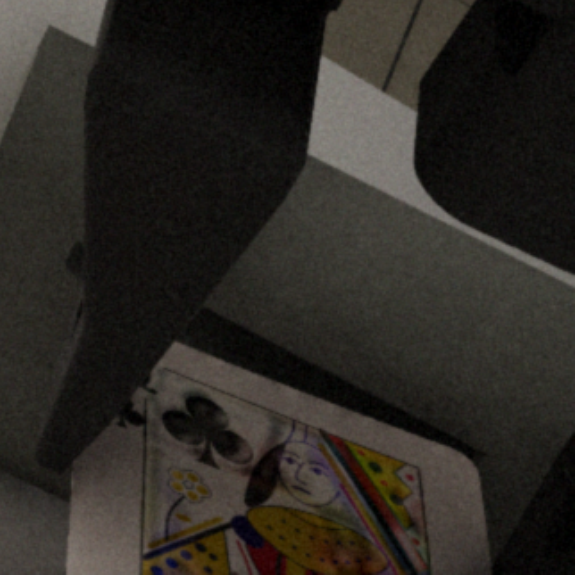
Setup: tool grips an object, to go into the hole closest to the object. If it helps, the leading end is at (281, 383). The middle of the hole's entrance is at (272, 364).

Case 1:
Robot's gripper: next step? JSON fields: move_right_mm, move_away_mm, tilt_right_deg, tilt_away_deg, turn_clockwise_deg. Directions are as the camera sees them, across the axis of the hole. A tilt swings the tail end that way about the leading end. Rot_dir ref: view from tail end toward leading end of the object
{"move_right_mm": -1.6, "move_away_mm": 5.1, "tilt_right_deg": -8, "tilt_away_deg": -2, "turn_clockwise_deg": 0}
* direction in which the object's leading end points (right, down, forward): [0.07, -0.54, 0.84]
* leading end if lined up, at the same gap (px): (262, 413)
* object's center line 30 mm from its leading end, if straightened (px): (252, 532)
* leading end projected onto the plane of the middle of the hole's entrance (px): (290, 334)
